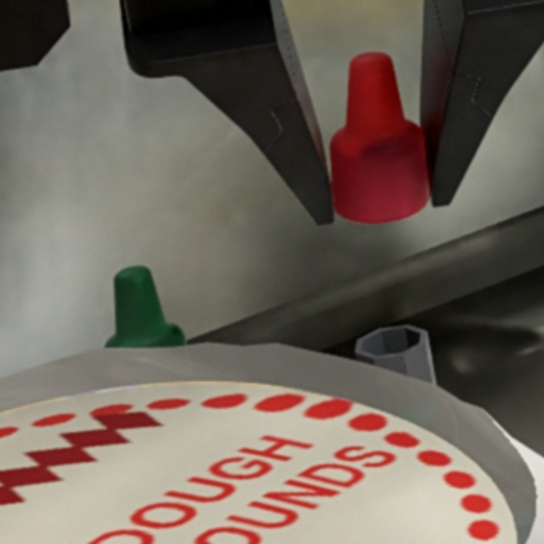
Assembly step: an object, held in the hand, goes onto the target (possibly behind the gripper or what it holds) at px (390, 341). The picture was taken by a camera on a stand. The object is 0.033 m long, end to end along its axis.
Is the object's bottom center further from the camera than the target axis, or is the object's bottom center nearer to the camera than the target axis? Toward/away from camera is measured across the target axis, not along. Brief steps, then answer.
Bottom at [381, 206], target at [390, 341]
Gap along the axis ≈ 34.7 mm
Pushed straight on, it lands at [408, 352]
Its miss has a component of 13.2 px nearer to the camera
Scale that way ≈ 1.87 px/mm
Offset = 13.2 / 1.87 = 7.1 mm
=> Nearer

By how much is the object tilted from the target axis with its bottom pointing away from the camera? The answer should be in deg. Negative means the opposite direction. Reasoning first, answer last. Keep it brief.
Bottom at [381, 206]
30 mm back along its center line: [366, 73]
If it were straight, that would be at [358, 74]
The difference has a component of 0.2 px nearer to the camera
At about 1.53 px/mm, that's 0.2 / 1.53 = 0.1 mm
Its upper end leans asin(0.1 / 30) = 0° that way
=> 0
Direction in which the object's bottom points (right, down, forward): [0.13, 0.88, 0.45]
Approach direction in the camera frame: [0.18, 0.87, 0.45]
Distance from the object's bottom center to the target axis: 7.8 mm
